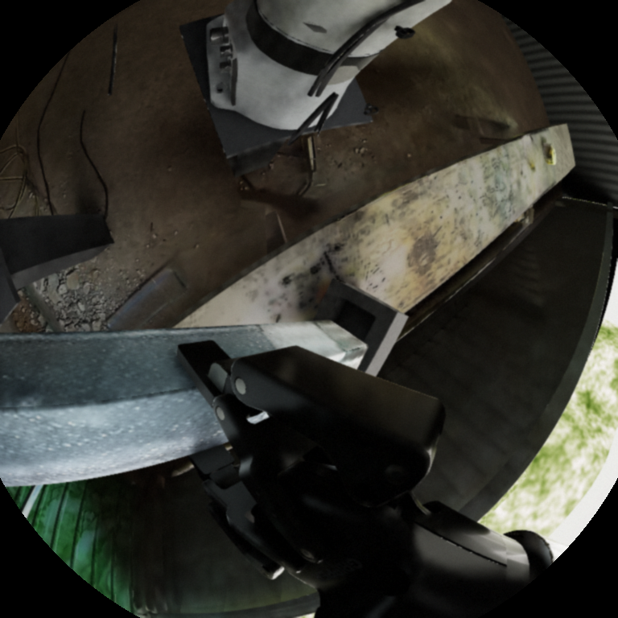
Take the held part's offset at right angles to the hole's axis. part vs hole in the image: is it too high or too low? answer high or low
low
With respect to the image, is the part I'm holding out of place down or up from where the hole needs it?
down
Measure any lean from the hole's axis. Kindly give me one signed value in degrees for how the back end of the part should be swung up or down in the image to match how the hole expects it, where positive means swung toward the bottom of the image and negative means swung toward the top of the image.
-8.0°
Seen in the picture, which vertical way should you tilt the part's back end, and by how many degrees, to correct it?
Up, 8.0°
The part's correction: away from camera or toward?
Away from the camera.
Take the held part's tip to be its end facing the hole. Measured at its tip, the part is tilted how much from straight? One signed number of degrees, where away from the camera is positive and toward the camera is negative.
+2.0°
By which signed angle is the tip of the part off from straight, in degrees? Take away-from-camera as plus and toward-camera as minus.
+2.0°
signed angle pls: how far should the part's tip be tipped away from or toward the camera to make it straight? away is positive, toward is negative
-2.0°
